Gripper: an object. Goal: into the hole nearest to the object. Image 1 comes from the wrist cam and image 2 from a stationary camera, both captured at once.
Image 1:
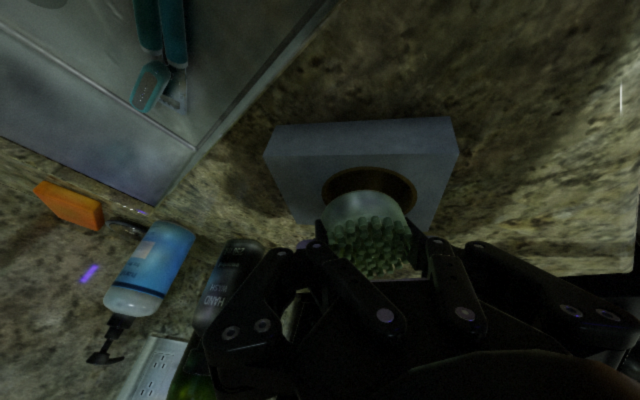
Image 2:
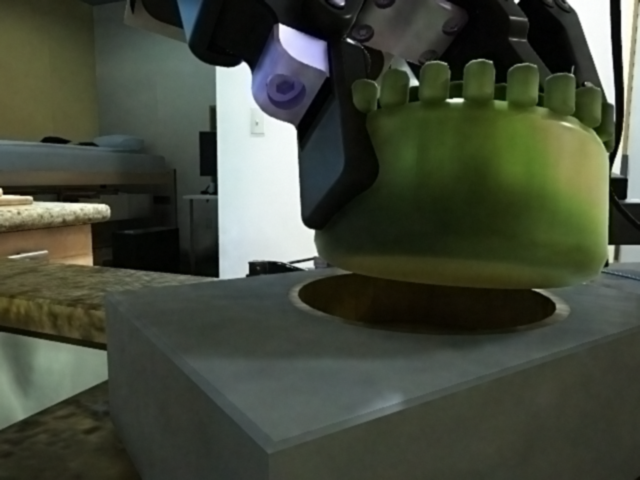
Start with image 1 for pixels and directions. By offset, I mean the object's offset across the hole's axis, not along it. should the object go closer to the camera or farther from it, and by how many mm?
closer to the camera, 14.3 mm

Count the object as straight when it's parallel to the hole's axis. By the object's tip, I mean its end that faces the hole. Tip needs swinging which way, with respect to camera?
Toward the camera.

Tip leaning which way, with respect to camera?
Away from the camera.

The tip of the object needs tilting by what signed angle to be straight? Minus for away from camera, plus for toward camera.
+11°

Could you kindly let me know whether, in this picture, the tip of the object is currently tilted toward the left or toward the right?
The tip is tilted toward the left.

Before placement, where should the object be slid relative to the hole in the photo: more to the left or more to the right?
It should be slid more to the right.

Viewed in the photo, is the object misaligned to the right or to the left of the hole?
Left
